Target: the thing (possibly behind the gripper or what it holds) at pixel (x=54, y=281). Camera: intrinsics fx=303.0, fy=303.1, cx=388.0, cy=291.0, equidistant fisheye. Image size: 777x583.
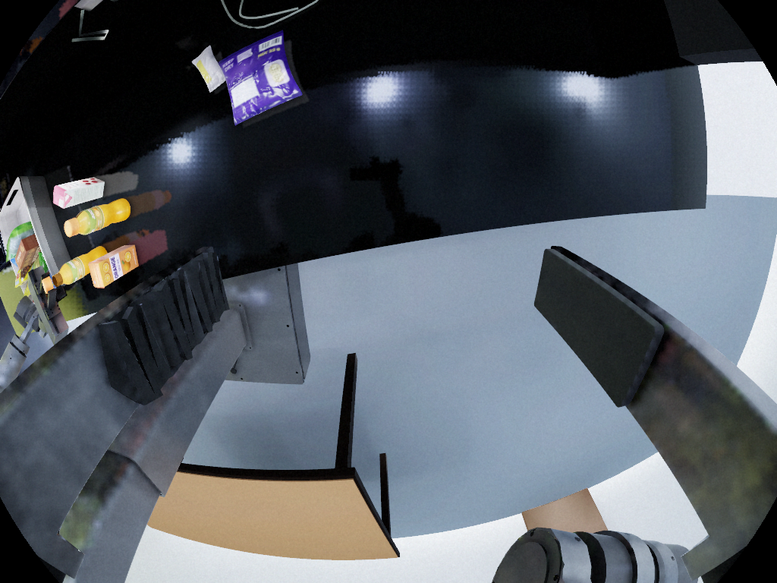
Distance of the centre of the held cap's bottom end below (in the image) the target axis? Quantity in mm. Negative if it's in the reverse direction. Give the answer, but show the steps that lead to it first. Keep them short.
Leading end at [51, 283], target at [54, 281]
Gap along the axis ≈ 7.0 mm
Pushed straight on, it lands at [53, 282]
Its miss has a component of 0.1 px toward the bottom of the picture
Scale that way ≈ 0.48 px/mm
Offset = 0.1 / 0.48 = 0.2 mm
Answer: 0.2
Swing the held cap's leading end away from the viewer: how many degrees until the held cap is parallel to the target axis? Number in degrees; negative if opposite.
17
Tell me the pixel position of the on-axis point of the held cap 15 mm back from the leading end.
[45, 286]
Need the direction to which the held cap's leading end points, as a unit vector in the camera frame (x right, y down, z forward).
[0.26, -0.38, 0.89]
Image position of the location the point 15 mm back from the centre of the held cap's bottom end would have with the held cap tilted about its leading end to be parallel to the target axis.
[46, 286]
